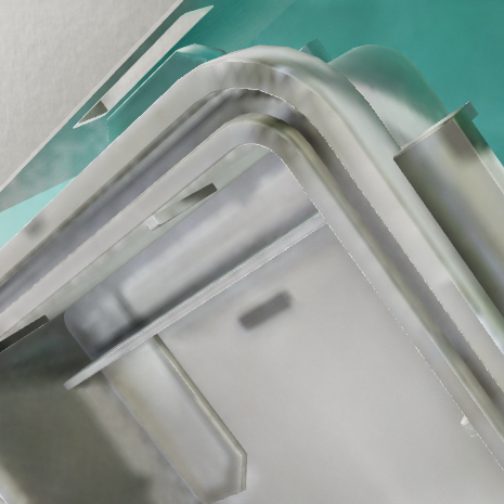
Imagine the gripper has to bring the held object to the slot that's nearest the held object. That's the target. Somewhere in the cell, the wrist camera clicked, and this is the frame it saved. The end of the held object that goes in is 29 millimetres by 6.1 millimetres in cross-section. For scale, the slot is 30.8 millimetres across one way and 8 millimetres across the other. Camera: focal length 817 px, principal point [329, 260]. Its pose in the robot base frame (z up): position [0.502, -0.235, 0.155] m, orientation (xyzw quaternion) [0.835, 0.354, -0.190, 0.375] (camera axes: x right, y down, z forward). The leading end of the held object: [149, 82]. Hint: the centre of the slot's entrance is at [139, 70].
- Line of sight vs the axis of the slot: 78°
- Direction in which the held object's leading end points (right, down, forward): [-0.58, -0.81, -0.10]
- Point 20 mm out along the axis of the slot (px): [211, 169]
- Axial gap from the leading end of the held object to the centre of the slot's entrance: 2.1 mm
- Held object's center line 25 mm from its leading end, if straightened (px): [237, 204]
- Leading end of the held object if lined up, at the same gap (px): [147, 80]
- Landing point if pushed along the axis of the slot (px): [141, 71]

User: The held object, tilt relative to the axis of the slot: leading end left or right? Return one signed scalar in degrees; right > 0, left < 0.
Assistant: 0

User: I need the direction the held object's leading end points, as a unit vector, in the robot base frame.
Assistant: [-0.98, 0.20, 0.01]

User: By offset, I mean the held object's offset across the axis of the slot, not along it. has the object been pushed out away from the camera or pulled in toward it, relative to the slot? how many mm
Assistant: pushed out away from the camera, 2.0 mm

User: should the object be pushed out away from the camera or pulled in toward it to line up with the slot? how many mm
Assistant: pulled in toward the camera, 2.0 mm

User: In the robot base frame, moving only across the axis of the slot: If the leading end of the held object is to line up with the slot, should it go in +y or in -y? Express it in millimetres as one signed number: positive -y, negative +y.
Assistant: -1.5

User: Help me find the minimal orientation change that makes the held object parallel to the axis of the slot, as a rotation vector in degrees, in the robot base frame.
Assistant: [0, 0, 0]

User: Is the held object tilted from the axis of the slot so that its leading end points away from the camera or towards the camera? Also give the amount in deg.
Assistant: 0°

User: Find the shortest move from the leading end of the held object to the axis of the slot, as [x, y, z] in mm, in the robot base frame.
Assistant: [0.3, 1.5, 1.3]
